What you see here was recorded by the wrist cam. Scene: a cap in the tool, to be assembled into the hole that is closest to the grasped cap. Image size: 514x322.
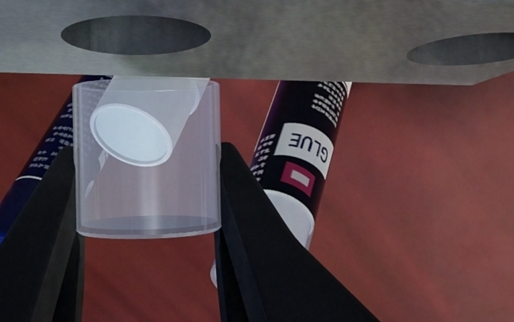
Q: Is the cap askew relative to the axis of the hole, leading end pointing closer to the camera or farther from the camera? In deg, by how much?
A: 6° closer

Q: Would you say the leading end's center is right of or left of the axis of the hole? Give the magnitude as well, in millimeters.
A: 1.6 mm right

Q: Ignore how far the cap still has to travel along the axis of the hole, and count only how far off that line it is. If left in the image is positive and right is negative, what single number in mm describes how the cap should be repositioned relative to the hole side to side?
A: +1.6 mm

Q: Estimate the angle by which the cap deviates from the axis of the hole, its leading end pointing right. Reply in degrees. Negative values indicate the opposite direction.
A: -1

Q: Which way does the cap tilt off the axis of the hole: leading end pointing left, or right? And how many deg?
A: 1° left
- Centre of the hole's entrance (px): (136, 37)
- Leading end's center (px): (146, 85)
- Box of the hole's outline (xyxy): [60, 15, 210, 55]
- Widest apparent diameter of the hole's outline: 150 px
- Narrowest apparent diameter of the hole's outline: 40 px
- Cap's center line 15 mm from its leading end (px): (148, 172)
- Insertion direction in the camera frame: [-0.02, -0.99, 0.13]
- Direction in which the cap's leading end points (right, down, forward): [-0.02, -1.00, 0.01]
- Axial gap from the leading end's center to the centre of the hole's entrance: 8.4 mm
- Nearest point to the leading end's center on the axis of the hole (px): (136, 85)
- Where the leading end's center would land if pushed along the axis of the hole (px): (146, 37)
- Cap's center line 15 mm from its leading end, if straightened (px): (147, 172)
